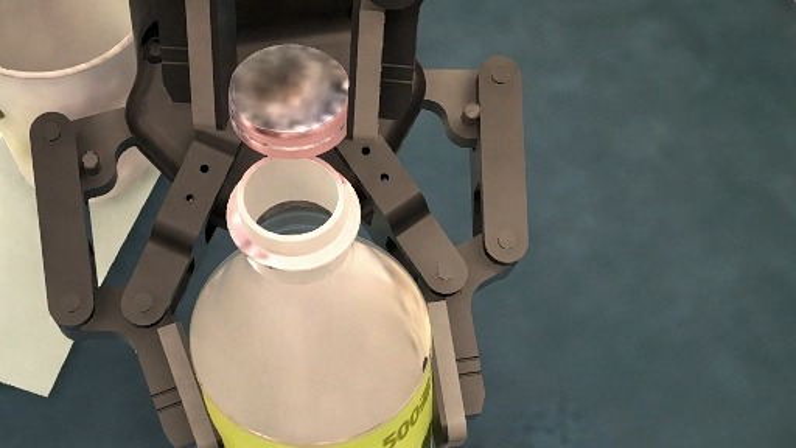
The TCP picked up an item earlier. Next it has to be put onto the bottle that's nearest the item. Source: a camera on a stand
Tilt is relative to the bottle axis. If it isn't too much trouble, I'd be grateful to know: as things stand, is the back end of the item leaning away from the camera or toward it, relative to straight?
Away
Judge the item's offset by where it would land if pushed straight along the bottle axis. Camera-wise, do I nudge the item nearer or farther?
nearer
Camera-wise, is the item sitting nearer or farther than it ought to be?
farther
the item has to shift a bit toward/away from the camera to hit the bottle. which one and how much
toward, 15.7 mm
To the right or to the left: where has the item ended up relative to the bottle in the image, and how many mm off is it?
To the right, 1.2 mm
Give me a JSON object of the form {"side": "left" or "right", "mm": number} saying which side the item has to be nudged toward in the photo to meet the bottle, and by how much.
{"side": "left", "mm": 1.2}
